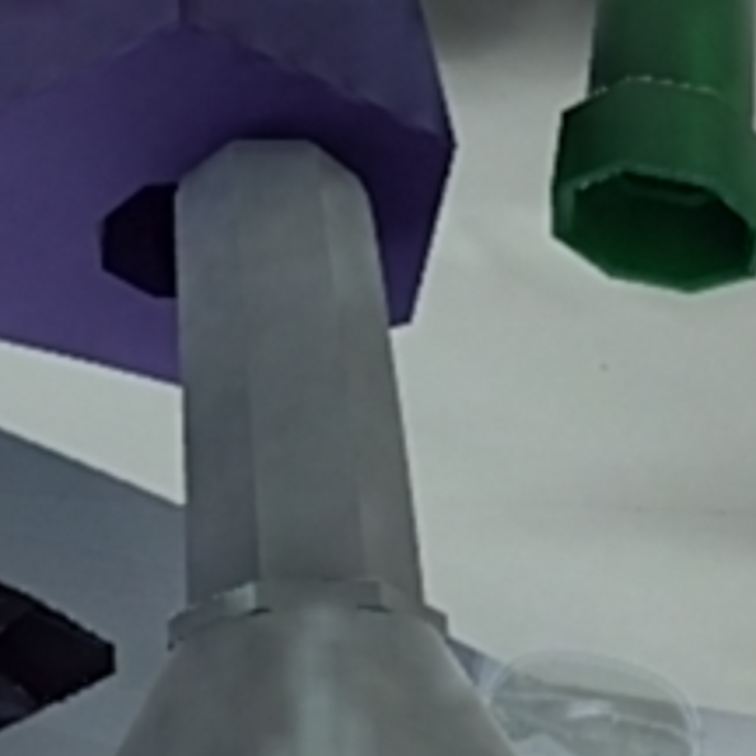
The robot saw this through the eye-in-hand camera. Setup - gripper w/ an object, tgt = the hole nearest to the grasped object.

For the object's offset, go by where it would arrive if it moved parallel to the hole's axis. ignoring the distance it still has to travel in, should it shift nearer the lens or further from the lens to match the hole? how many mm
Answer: further from the lens, 9 mm
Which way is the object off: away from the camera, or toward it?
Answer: toward
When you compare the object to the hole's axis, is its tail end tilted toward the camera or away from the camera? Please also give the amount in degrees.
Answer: Toward, 1 degree
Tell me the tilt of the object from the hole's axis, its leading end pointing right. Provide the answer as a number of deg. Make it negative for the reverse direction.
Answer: 0
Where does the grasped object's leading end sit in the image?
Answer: [268, 198]
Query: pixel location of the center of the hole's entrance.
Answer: [189, 243]
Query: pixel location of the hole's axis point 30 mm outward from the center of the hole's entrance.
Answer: [194, 435]
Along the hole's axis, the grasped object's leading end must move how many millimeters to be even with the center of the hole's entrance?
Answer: 1 mm
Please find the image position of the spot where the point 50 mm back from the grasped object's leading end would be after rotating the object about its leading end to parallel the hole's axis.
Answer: [295, 565]
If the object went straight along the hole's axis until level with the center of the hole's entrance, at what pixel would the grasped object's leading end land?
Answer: [267, 192]
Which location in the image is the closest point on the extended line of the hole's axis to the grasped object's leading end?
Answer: [189, 250]
